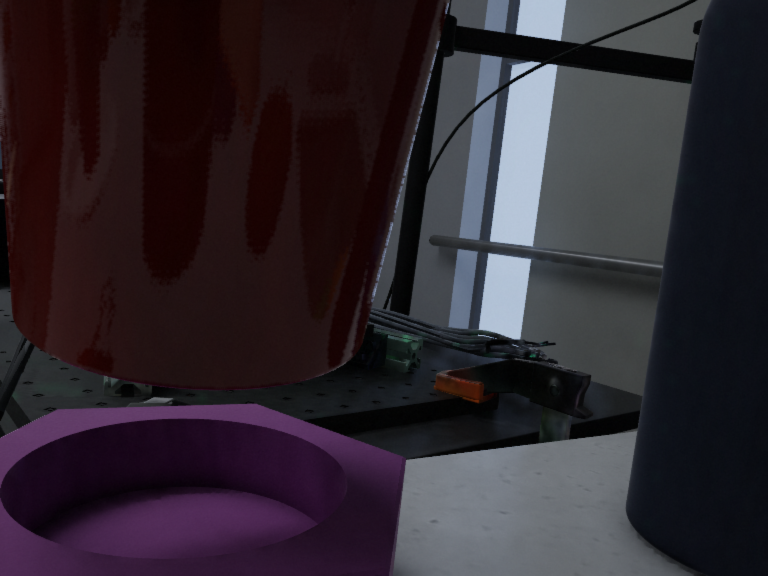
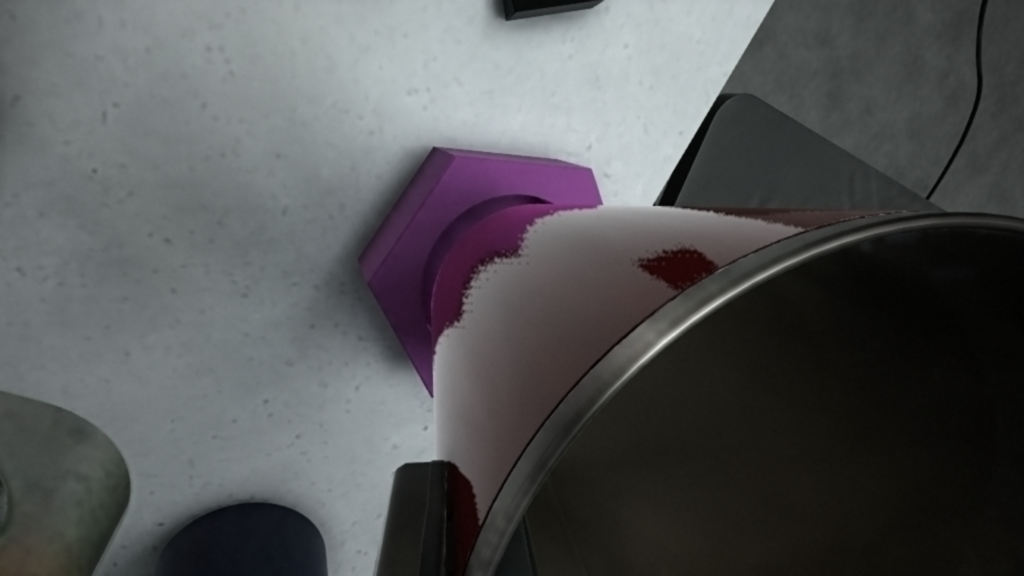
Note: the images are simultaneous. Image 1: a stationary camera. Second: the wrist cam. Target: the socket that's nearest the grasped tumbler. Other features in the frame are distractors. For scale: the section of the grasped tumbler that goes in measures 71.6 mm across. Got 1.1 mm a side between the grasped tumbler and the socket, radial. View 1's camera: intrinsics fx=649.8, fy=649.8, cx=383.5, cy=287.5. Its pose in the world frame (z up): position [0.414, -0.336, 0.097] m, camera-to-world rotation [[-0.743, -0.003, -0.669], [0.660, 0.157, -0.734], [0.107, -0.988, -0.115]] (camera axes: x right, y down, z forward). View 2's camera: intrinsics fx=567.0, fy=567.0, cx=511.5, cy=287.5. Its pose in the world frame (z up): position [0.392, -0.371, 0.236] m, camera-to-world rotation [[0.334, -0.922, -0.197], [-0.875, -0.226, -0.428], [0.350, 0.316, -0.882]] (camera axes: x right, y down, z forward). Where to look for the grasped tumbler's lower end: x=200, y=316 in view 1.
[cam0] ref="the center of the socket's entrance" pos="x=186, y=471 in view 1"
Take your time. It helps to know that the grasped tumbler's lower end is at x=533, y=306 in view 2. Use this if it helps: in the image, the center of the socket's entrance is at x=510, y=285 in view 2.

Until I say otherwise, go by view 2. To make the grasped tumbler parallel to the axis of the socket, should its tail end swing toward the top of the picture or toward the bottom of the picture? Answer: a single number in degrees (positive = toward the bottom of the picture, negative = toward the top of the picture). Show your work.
Leading end at x=533, y=306
50 mm back along its center line: x=582, y=354
If it were straight, that would be at x=606, y=372
The difference has a component of 21.0 px toward the top of the picture
At about 3.49 px/mm, that's 21.0 / 3.49 = 6.0 mm
Its tail end leans asin(6.0 / 50) = 7° that way, so its leading end points toward the bottom of the picture
Answer: 7

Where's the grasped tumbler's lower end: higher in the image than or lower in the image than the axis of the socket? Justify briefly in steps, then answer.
Leading end at x=533, y=306, socket at x=510, y=285
Gap along the axis ≈ 37.8 mm
Pushed straight in, it lands at x=496, y=273
Its miss has a component of 13.6 px toward the top of the picture
Scale that way ≈ 2.36 px/mm
Offset = 13.6 / 2.36 = 5.8 mm
Answer: Higher

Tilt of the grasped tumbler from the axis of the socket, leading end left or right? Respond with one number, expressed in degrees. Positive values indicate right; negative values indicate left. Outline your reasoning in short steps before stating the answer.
Leading end at x=533, y=306
50 mm back along its center line: x=582, y=354
If it were straight, that would be at x=606, y=372
The difference has a component of 24.9 px left
At about 3.51 px/mm, that's 24.9 / 3.51 = 7.1 mm
Its tail end leans asin(7.1 / 50) = 8° that way, so its leading end points right
Answer: 8
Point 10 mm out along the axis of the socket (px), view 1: x=190, y=429
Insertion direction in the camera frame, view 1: [-0.11, 0.99, 0.11]
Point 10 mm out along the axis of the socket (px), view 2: x=519, y=293
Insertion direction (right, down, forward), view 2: [-0.35, -0.32, 0.88]
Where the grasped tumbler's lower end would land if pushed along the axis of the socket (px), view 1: x=187, y=487

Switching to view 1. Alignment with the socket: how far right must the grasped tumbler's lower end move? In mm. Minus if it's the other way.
-0.5
